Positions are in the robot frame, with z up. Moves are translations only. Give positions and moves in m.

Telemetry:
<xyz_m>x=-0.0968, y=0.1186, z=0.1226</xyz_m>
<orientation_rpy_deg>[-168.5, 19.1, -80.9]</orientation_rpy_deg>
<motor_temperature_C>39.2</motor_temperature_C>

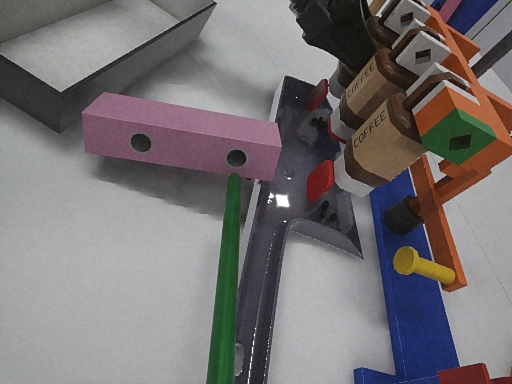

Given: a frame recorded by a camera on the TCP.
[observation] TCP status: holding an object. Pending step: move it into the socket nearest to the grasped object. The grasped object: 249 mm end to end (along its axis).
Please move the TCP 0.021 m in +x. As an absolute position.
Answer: x=-0.0758, y=0.1186, z=0.1226
